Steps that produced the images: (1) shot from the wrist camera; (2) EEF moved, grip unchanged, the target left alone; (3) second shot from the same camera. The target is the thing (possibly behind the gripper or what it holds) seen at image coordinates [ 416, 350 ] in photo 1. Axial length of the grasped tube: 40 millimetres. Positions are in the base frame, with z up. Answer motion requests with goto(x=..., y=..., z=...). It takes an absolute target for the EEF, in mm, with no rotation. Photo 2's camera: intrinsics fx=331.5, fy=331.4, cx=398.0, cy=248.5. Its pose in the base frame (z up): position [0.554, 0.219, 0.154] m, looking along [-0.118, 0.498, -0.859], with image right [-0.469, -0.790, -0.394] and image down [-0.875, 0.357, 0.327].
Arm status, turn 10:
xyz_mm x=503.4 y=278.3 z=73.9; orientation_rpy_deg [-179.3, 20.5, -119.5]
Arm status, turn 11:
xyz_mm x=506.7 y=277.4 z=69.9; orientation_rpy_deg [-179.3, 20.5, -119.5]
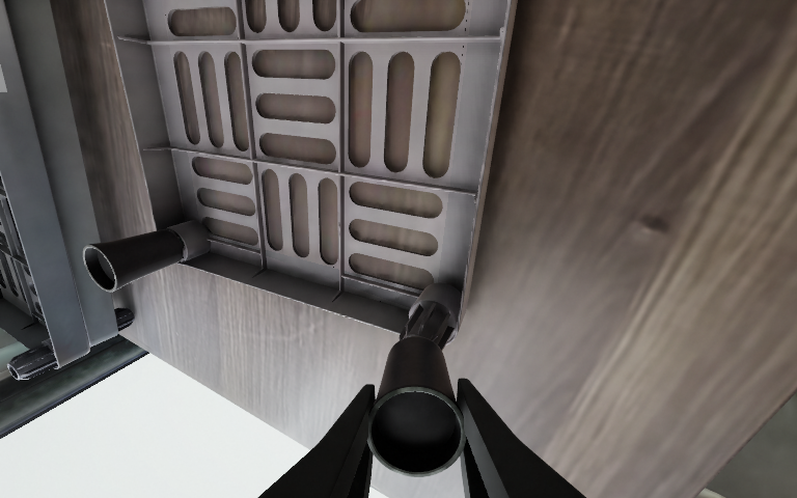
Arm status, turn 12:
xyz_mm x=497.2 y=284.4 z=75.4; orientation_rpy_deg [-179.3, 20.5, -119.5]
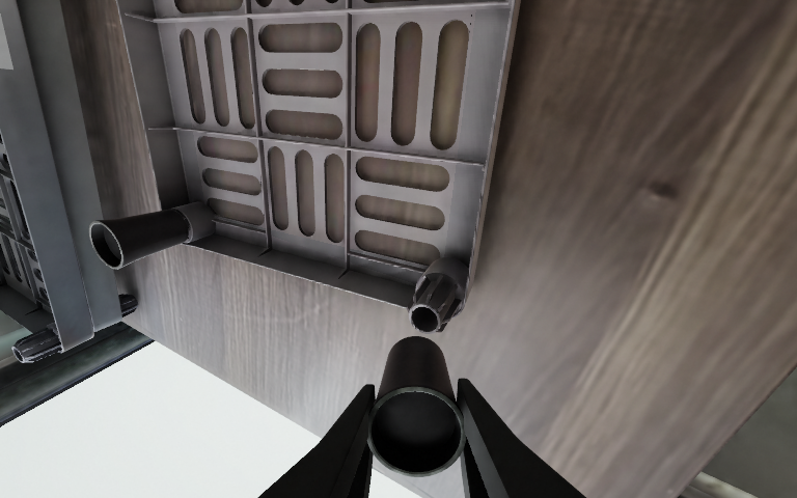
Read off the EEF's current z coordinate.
75.4
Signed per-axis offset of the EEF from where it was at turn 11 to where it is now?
x=-9.5 y=7.0 z=5.5
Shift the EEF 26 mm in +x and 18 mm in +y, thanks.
goto(x=523.2, y=302.4, z=75.4)
